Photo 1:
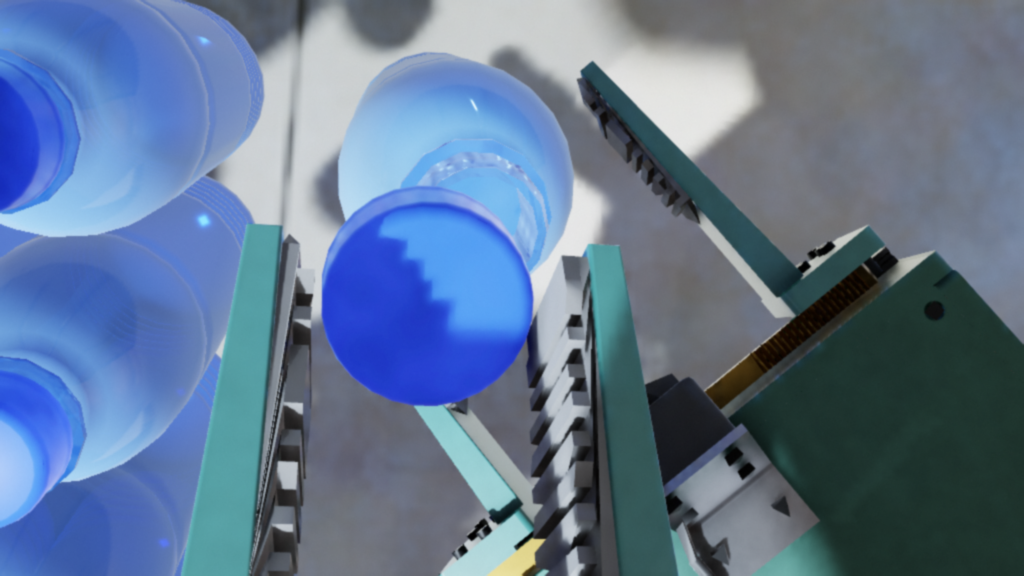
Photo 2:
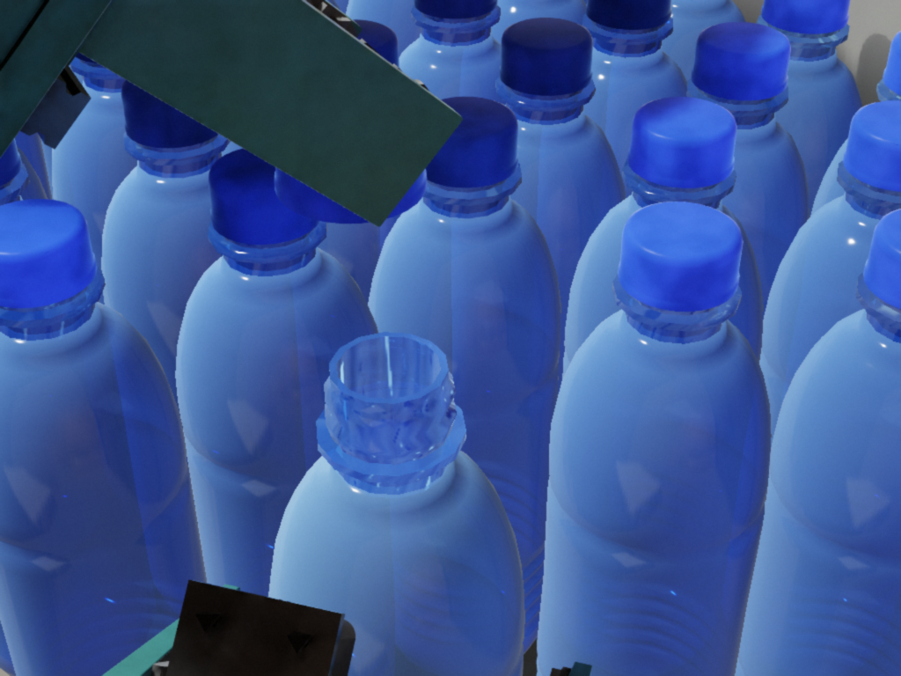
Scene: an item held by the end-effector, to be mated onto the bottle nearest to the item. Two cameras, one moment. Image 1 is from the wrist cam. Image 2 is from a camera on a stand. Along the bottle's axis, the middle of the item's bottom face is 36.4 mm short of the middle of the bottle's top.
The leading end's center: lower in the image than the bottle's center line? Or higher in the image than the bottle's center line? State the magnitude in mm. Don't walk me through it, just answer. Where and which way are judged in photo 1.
Lower, 0.1 mm
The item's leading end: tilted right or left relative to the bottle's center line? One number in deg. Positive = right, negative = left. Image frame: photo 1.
-1
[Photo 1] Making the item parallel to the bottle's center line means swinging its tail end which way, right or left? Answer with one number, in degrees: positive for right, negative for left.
-1
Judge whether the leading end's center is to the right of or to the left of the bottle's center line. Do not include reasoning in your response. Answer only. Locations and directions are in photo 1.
Left
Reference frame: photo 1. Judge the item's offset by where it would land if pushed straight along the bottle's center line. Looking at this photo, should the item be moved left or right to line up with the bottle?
It should be moved right.
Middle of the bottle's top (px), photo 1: (481, 232)
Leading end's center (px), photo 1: (424, 285)
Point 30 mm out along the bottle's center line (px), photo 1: (499, 271)
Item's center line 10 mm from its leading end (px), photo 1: (428, 303)
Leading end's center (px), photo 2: (350, 184)
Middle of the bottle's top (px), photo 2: (388, 366)
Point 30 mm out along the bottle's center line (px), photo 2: (384, 239)
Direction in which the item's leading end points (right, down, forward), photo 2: [-0.02, 0.81, 0.59]
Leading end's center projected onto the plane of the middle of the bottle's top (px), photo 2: (358, 338)
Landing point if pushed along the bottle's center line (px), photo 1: (416, 234)
